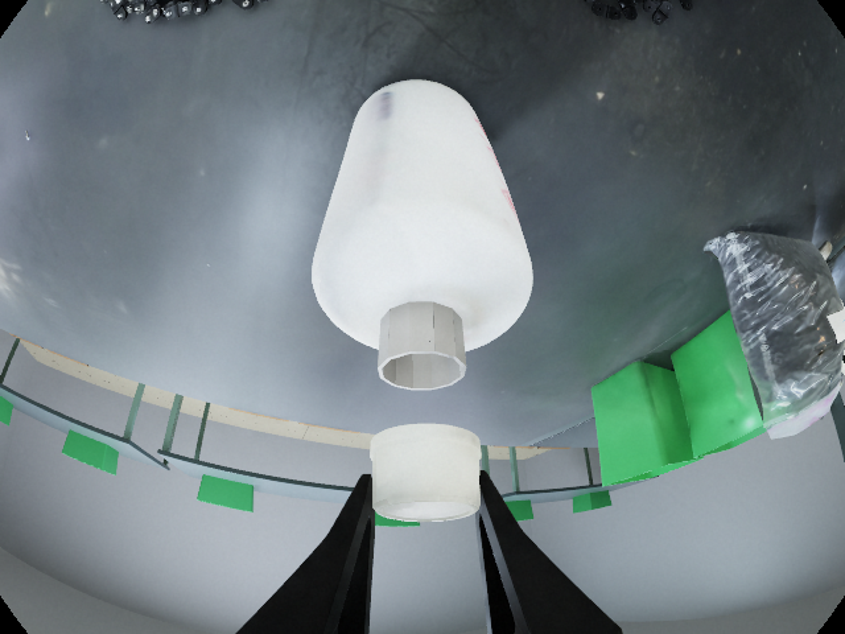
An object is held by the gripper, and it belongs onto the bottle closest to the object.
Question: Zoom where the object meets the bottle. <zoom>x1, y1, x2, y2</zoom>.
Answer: <zoom>290, 360, 530, 600</zoom>
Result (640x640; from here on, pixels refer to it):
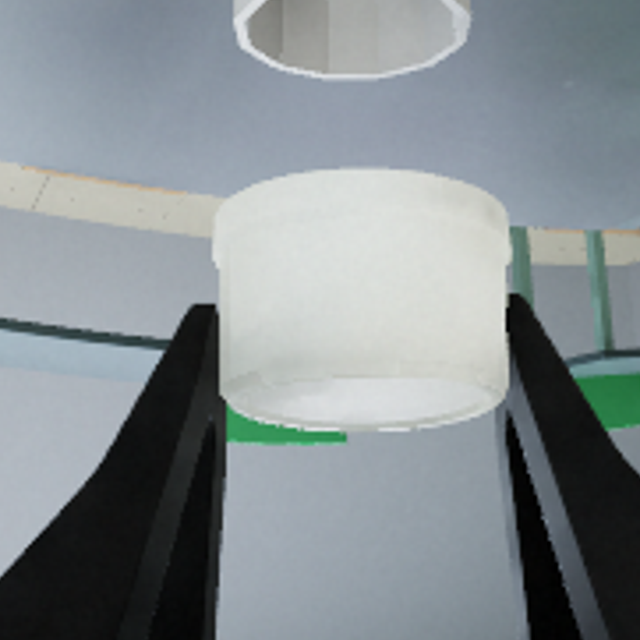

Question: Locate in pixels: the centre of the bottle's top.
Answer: [352, 32]

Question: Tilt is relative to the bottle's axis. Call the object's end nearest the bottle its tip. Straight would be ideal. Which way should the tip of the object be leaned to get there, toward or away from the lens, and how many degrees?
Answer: Toward the lens, 9.6°

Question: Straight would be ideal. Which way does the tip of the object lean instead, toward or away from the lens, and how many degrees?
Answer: Away from the lens, 9.6°

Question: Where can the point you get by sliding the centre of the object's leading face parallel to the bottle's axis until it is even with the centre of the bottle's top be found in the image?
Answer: [358, 70]

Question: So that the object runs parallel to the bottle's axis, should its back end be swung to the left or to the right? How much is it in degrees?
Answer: Left, 0.5°

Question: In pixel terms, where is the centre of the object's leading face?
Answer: [361, 226]

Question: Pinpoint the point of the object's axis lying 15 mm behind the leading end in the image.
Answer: [364, 329]

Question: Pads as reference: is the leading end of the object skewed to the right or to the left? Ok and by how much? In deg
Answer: Left, 0.1°

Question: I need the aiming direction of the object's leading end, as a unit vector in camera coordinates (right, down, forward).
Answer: [-0.02, -0.71, 0.71]

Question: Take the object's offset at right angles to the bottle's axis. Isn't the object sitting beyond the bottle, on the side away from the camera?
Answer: Yes

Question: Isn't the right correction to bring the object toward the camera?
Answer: Yes
